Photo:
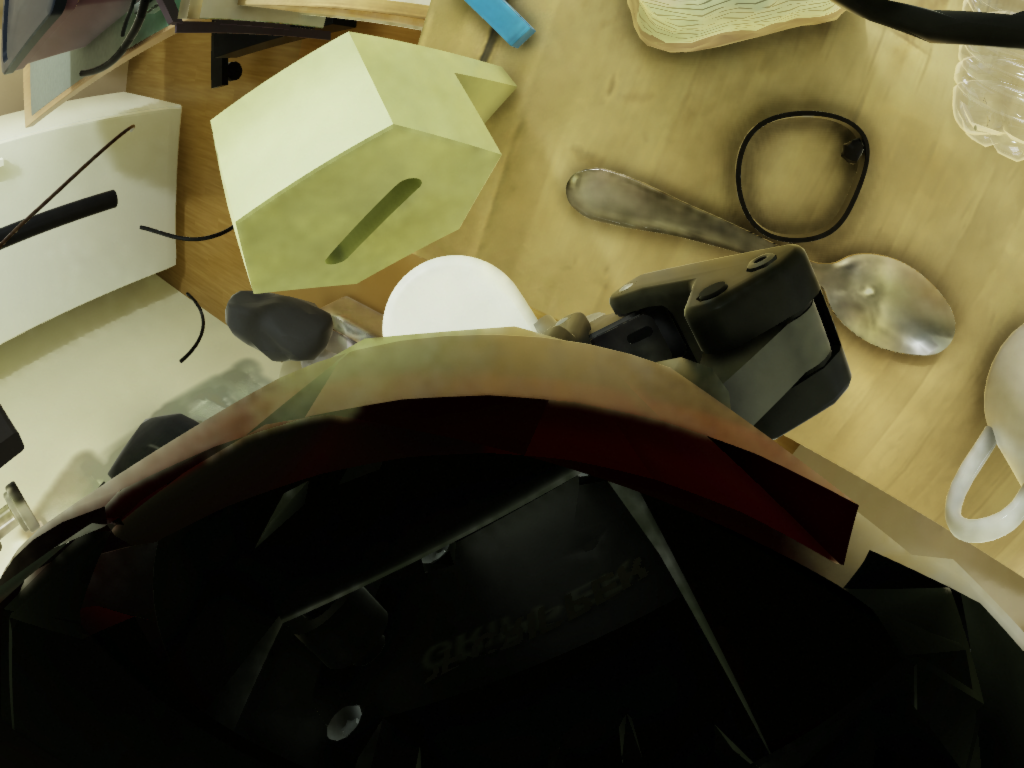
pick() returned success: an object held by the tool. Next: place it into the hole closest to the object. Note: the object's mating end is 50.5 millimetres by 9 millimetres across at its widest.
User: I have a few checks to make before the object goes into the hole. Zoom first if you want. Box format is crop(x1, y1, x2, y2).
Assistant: crop(290, 60, 560, 330)
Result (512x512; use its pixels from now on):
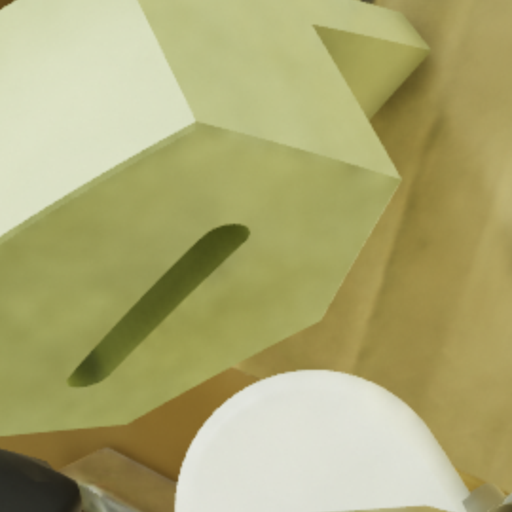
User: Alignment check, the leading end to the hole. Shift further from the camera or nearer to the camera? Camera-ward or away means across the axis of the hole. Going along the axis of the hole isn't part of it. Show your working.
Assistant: Leading end at (235, 394), hole at (150, 311)
Gap along the axis ≈ 21.5 mm
Pushed straight in, it lands at (192, 296)
Its miss has a component of 3.5 px further from the camera
Scale that way ≈ 2.39 px/mm
Offset = 3.5 / 2.39 = 1.5 mm
Final answer: nearer
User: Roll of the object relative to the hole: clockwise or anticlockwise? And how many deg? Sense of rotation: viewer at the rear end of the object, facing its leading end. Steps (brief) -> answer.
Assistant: Across its leading end, its midline runs from (197, 421) to (275, 367)
Matched to the hole, that would run from (206, 417) to (266, 369)
So it's rolled about 29° clockwise
Final answer: 29° clockwise
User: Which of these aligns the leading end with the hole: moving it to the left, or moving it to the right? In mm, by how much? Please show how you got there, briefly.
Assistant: Leading end at (235, 394), hole at (150, 311)
Gap along the axis ≈ 21.5 mm
Pushed straight in, it lands at (192, 296)
Its miss has a component of 44.4 px to the right
Scale that way ≈ 5.46 px/mm
Offset = 44.4 / 5.46 = 8.1 mm
Final answer: 8.1 mm left
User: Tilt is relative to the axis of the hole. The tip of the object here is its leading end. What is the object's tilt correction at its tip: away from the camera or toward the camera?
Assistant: The tip needs 13° away from the camera.
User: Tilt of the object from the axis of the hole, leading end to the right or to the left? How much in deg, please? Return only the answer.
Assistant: 9° left
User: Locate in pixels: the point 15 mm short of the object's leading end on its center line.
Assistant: (281, 464)
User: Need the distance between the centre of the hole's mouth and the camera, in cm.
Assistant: 17.6 cm
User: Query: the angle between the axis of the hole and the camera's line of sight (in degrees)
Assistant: 63
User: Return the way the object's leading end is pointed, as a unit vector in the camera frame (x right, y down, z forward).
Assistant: [-0.54, -0.82, -0.18]
